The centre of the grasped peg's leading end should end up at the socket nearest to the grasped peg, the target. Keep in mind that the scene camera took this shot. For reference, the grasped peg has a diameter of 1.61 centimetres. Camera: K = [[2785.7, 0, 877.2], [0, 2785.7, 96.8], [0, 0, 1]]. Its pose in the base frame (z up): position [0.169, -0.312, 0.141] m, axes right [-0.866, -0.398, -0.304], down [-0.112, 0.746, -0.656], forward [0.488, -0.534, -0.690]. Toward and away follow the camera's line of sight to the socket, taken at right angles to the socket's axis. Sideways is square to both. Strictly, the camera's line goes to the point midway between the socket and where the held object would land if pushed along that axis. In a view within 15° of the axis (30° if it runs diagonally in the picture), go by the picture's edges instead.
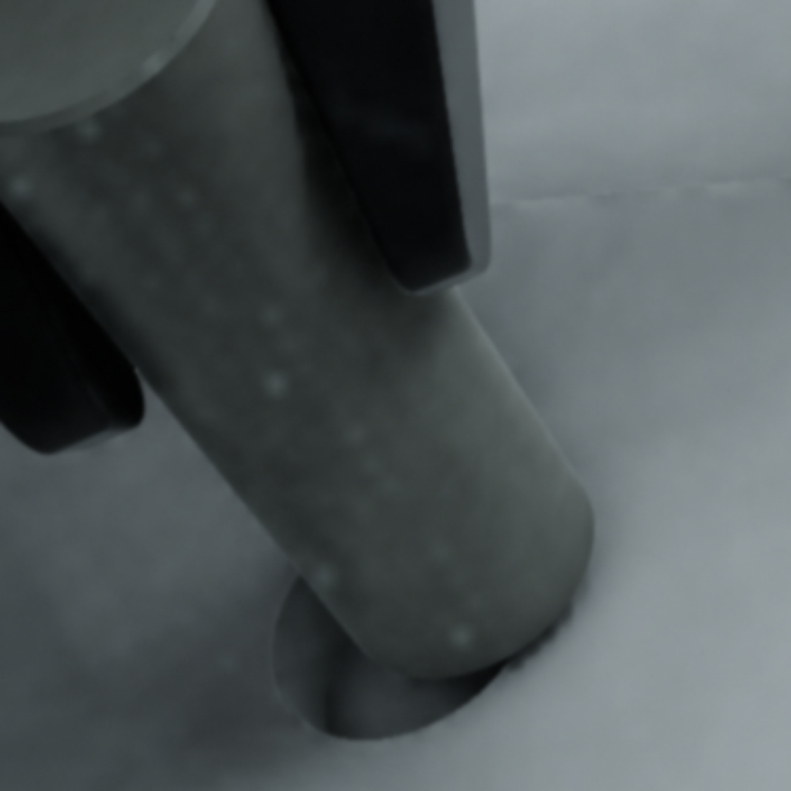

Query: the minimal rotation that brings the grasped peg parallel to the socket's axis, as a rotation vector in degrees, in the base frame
[0, 1, 0]
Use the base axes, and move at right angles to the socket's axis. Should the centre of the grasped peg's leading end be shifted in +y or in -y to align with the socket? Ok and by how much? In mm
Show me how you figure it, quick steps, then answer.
Move right ≈ -4.7 mm, along [-0.49, -0.87, 0.00]
Move away from the camera ≈ 1.2 mm, along [0.87, -0.49, 0.00]
y: -4.7 × -0.87 + 1.2 × -0.49 = 3.5 mm
Answer: +y, 3.5 mm
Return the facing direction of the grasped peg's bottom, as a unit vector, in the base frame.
[0.02, 0.00, -1.00]
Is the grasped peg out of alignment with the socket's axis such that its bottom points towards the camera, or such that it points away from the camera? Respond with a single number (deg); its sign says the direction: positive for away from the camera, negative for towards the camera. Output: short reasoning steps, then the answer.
If it were straight, the grasped peg would be seen about 42° from end-on
It's seen about 41° from end-on
Its top leans 42 - 41 = 1° towards the camera, so its bottom points away from the camera
Answer: 1
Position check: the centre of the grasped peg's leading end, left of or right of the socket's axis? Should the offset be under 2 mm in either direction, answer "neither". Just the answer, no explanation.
Right
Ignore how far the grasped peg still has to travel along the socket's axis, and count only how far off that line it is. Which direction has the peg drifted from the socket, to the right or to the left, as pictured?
It has drifted to the right.
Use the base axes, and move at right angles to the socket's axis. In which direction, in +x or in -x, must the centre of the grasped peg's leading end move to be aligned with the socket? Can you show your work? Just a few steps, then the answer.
Move right ≈ -4.7 mm, along [-0.49, -0.87, 0.00]
Move away from the camera ≈ 1.2 mm, along [0.87, -0.49, 0.00]
x: -4.7 × -0.49 + 1.2 × 0.87 = 3.3 mm
Answer: +x
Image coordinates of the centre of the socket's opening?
[404, 608]
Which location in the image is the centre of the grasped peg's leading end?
[470, 563]
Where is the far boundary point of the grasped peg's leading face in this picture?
[409, 486]
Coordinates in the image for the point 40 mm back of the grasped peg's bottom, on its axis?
[159, 130]
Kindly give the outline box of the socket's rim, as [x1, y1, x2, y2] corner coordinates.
[273, 487, 538, 738]
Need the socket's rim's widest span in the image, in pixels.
296 px
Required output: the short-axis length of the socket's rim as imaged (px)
211 px
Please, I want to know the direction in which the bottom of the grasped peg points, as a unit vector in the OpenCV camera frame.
[0.28, 0.65, 0.70]
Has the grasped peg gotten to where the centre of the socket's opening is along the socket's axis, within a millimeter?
Yes
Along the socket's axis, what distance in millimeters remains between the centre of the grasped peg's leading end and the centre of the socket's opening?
0.8 mm
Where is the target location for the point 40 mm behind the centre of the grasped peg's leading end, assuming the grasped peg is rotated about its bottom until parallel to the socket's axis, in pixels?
[145, 129]
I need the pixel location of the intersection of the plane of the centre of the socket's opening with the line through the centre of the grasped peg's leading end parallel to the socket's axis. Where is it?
[475, 570]
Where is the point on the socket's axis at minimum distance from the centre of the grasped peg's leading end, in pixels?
[398, 601]
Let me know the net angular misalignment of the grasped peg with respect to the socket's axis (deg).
1°
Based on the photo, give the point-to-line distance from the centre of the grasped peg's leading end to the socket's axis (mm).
4.8 mm
